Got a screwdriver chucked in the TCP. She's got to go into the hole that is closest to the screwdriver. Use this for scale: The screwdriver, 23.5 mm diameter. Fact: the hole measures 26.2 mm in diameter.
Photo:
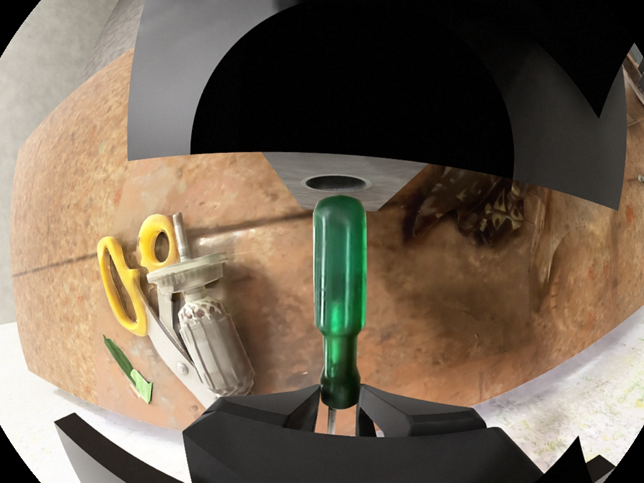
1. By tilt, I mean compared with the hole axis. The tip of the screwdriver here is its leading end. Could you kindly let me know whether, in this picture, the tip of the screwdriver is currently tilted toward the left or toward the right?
The tip is tilted toward the left.
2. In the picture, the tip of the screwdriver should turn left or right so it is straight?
right
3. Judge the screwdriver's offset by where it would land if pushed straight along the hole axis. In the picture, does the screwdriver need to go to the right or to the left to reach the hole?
It needs to go to the left.
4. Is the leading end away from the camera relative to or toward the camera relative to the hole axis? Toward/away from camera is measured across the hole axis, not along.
Away
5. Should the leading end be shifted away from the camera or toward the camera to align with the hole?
Toward
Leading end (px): [339, 196]
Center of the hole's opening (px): [336, 184]
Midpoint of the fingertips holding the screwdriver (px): [338, 395]
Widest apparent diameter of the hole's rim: 61 px
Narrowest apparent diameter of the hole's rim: 16 px
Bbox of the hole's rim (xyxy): [305, 175, 366, 191]
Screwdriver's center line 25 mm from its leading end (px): [339, 251]
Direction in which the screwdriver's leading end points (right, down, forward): [0.00, -1.00, 0.06]
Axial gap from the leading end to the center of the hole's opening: 4.0 mm
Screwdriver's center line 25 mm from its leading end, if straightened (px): [338, 251]
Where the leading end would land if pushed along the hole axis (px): [339, 187]
